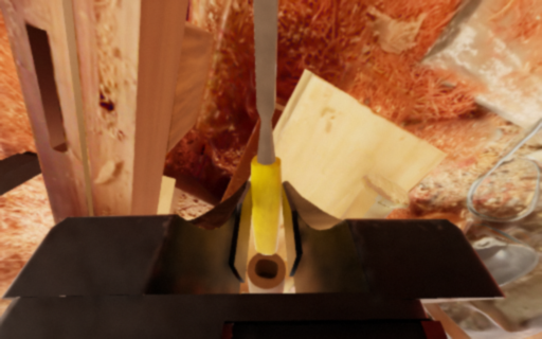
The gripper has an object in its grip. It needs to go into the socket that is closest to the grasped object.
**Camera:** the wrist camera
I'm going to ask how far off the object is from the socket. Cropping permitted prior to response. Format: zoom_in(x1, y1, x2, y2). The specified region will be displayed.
zoom_in(190, 150, 340, 300)
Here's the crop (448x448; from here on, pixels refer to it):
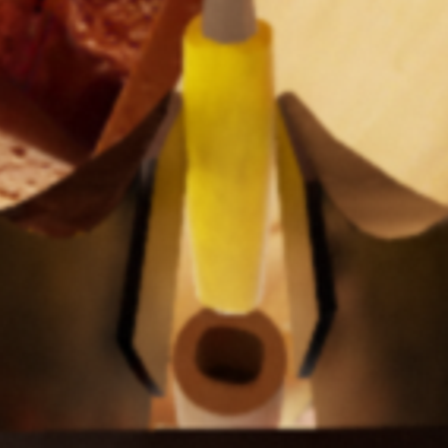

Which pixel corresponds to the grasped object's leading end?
(229, 295)

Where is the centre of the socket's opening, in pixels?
(229, 353)

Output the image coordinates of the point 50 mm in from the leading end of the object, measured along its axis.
(229, 204)

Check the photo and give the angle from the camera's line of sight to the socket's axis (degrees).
29 degrees

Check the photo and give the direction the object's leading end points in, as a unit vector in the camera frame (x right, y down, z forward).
[-0.01, 0.80, 0.61]

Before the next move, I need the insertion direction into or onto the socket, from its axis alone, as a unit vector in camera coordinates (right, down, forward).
[-0.02, 0.84, 0.54]

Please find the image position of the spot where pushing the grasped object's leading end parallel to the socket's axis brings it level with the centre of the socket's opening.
(229, 347)

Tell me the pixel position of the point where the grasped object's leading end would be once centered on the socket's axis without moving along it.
(230, 302)

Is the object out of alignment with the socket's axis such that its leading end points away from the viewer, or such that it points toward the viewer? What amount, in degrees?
away, 4 degrees

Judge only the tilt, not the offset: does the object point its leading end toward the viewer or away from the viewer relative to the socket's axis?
away

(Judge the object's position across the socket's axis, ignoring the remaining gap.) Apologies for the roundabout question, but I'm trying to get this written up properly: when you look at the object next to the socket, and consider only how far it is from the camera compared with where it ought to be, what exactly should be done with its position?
Move it closer to the camera

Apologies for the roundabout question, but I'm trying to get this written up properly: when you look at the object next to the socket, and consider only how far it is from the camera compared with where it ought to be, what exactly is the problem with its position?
It's too far from the camera
